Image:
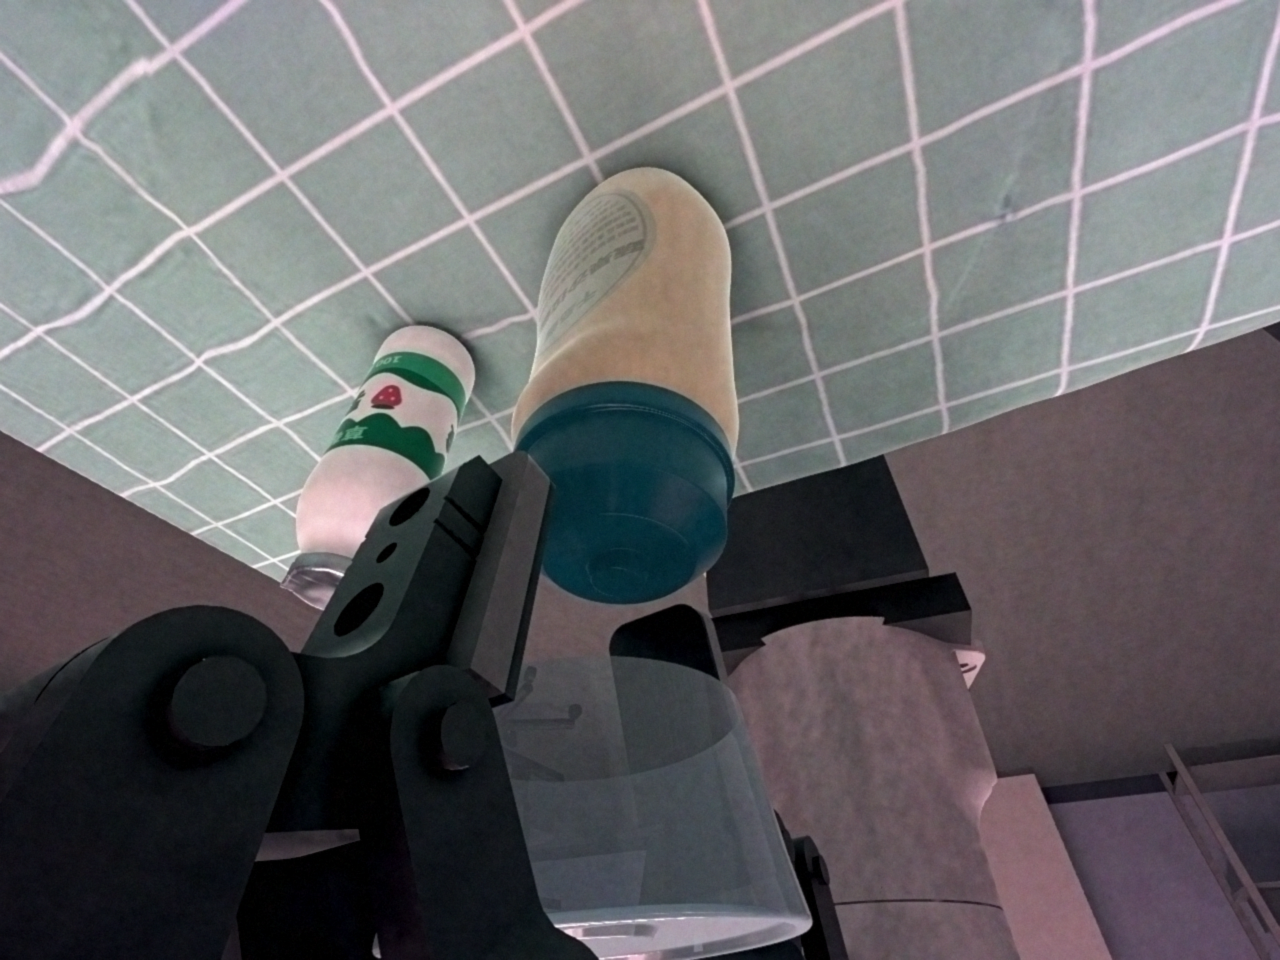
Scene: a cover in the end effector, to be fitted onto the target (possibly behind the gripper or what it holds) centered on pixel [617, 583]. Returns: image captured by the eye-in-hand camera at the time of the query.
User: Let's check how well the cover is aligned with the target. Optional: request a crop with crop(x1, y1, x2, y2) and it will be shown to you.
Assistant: crop(290, 400, 850, 960)
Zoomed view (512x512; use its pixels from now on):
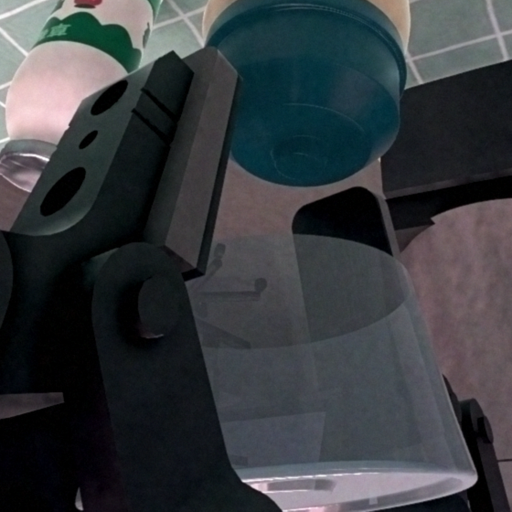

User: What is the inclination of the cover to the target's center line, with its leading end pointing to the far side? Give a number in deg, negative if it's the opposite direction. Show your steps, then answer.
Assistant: Leading end at (267, 302)
20 mm back along its center line: (270, 448)
If it were straight, that would be at (256, 449)
The difference has a component of 0.3 px to the near side
At about 1.15 px/mm, that's 0.3 / 1.15 = 0.3 mm
Its back end leans asin(0.3 / 20) = 1° that way, so its leading end points to the far side
So: +1

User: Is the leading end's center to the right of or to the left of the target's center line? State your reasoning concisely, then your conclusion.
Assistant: Leading end at (267, 302), target at (299, 167)
Gap along the axis ≈ 27.9 mm
Pushed straight on, it lands at (278, 159)
Its miss has a component of 21.6 px left
Scale that way ≈ 4.93 px/mm
Offset = 21.6 / 4.93 = 4.4 mm
So: Left

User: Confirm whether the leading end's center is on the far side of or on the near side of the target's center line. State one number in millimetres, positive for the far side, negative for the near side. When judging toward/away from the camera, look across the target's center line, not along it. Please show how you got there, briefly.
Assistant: Leading end at (267, 302), target at (299, 167)
Gap along the axis ≈ 27.9 mm
Pushed straight on, it lands at (278, 159)
Its miss has a component of 7.3 px to the near side
Scale that way ≈ 2.74 px/mm
Offset = 7.3 / 2.74 = 2.7 mm
So: -2.7
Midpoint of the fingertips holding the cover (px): (271, 146)
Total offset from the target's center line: 5.1 mm
